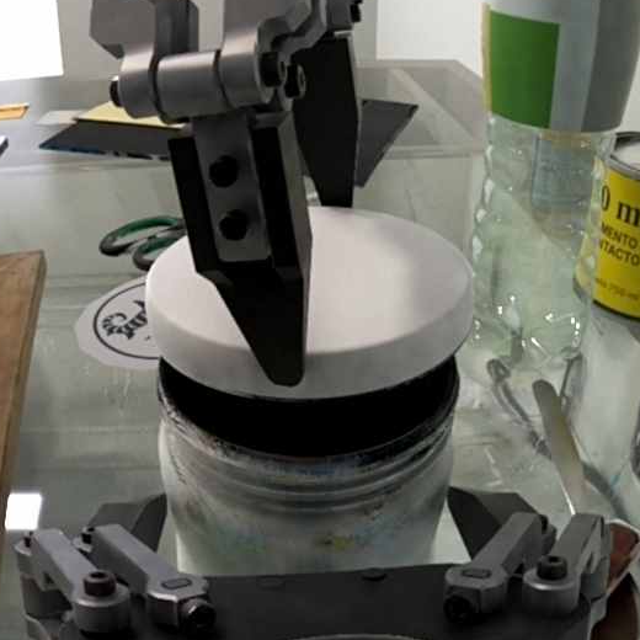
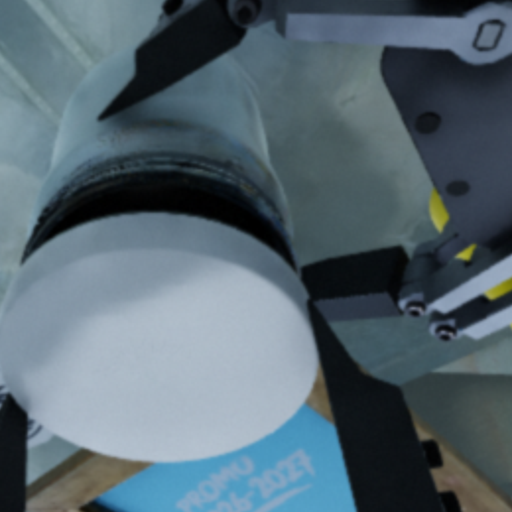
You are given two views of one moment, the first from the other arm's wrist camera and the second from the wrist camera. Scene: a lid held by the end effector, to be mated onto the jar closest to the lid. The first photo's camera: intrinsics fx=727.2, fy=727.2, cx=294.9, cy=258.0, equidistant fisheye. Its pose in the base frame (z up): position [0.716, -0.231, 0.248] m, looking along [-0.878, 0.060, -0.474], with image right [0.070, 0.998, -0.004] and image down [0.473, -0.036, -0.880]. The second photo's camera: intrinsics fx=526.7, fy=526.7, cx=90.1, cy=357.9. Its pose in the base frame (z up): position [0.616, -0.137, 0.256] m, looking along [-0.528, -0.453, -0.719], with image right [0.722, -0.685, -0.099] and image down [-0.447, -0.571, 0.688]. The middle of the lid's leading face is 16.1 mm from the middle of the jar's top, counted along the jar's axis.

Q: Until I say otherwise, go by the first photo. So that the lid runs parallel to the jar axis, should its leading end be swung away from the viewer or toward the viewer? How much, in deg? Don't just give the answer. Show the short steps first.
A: Leading end at (309, 306)
10 mm back along its center line: (309, 273)
If it were straight, that would be at (310, 274)
The difference has a component of 1.0 px away from the viewer
At about 1.87 px/mm, that's 1.0 / 1.87 = 0.5 mm
Its back end leans asin(0.5 / 10) = 3° that way, so its leading end points toward the viewer
Final answer: 3° away

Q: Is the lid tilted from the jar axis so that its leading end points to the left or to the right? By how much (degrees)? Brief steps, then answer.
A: Leading end at (309, 306)
10 mm back along its center line: (309, 273)
If it were straight, that would be at (310, 274)
The difference has a component of 1.2 px to the left
At about 3.79 px/mm, that's 1.2 / 3.79 = 0.3 mm
Its back end leans asin(0.3 / 10) = 2° that way, so its leading end points to the right
Final answer: 2° right
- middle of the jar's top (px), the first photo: (307, 355)
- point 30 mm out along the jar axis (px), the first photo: (308, 262)
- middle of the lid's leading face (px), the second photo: (151, 345)
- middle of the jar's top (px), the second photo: (154, 310)
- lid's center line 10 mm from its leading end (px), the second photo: (150, 370)
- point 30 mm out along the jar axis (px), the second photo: (153, 380)
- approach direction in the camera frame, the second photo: [0.10, -0.69, 0.72]
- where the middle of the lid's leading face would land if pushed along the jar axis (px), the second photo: (152, 310)
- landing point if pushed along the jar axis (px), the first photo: (309, 354)
